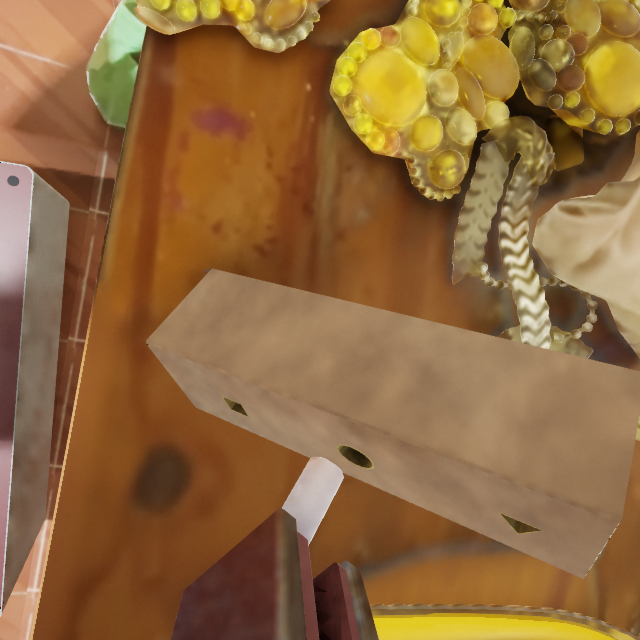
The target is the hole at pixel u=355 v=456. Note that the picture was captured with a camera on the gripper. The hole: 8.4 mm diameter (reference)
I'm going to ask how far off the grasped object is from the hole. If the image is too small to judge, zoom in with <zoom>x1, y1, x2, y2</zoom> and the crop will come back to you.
<zoom>160, 270, 410, 520</zoom>
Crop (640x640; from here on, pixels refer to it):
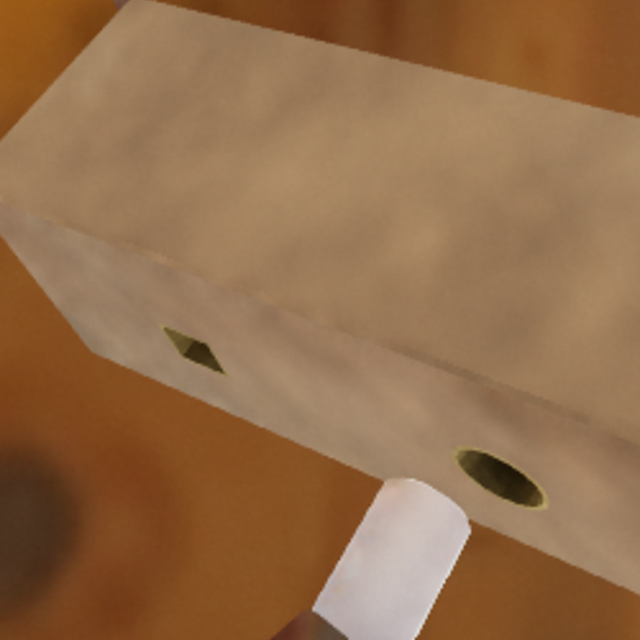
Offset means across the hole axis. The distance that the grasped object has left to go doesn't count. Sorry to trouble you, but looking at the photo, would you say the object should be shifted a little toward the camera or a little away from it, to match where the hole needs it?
away
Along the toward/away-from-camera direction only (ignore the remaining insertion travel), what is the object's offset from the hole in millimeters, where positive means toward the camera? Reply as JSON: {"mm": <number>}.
{"mm": 12}
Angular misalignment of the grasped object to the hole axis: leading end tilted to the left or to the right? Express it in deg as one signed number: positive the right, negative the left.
0
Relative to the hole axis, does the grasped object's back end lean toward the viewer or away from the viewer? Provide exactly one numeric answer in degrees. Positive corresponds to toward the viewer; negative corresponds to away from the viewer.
0
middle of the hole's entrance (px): (499, 478)
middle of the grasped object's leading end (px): (430, 501)
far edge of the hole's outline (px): (491, 492)
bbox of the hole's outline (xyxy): [456, 449, 543, 506]
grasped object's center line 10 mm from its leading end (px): (362, 625)
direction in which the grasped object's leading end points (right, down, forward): [0.49, -0.71, 0.51]
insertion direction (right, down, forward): [0.48, -0.71, 0.51]
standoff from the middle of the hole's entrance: 8 mm
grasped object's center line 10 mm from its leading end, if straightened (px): (362, 625)
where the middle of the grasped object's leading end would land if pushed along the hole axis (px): (481, 407)
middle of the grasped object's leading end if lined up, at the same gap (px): (453, 566)
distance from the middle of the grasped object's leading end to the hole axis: 13 mm
